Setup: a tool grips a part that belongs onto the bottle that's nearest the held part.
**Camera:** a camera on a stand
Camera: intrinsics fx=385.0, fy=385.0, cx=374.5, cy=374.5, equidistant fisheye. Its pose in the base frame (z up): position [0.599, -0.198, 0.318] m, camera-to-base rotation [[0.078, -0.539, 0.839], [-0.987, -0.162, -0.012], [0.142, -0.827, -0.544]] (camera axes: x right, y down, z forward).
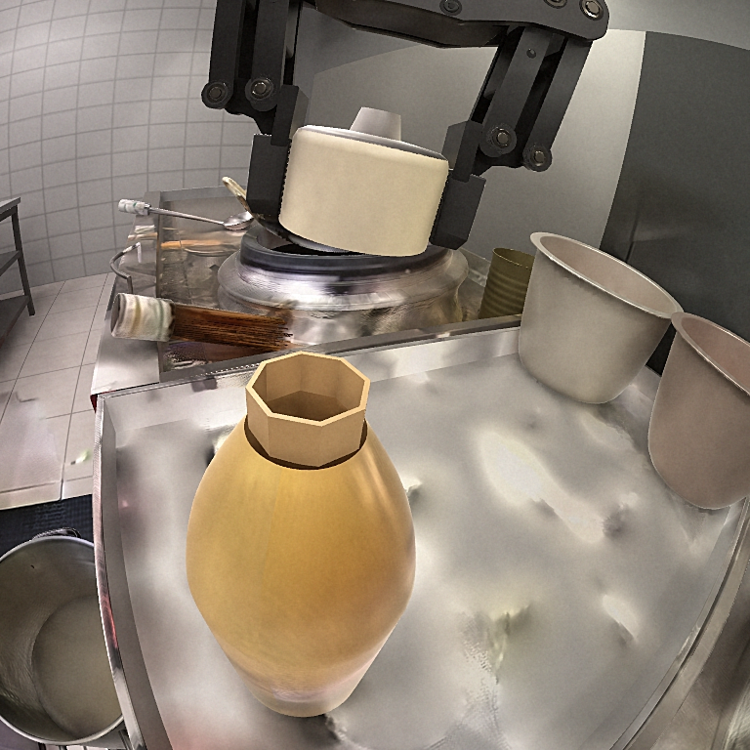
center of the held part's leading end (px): (352, 232)
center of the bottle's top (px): (309, 383)
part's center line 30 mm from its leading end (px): (381, 114)
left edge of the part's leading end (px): (279, 219)
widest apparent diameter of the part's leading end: 149 px
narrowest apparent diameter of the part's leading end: 43 px
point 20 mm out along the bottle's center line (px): (314, 309)
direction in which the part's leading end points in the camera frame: [-0.23, 0.77, 0.59]
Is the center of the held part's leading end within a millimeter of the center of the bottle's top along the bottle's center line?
no
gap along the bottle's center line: 34.2 mm
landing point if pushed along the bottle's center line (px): (338, 350)
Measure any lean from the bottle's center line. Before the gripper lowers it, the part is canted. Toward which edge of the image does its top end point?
Right
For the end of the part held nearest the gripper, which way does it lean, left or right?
right
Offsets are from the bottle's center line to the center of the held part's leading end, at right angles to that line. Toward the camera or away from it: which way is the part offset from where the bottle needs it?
Away
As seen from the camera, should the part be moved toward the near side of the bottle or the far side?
near
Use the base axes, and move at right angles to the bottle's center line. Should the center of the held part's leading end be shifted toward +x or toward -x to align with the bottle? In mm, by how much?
-x, 18.1 mm
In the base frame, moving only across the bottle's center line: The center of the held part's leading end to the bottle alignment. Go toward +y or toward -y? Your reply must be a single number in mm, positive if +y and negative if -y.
4.4
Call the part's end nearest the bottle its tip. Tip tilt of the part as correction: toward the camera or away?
As correction, the tip should be tilted 4.2° toward the camera.
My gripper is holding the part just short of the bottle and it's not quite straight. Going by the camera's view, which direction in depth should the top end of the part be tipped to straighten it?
Away from the camera
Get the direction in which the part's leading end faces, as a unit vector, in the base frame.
[0.06, 0.09, -0.99]
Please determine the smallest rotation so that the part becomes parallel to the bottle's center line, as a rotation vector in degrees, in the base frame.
[-5, 3, 0]
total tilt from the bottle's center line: 6.4°
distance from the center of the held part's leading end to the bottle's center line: 18.6 mm
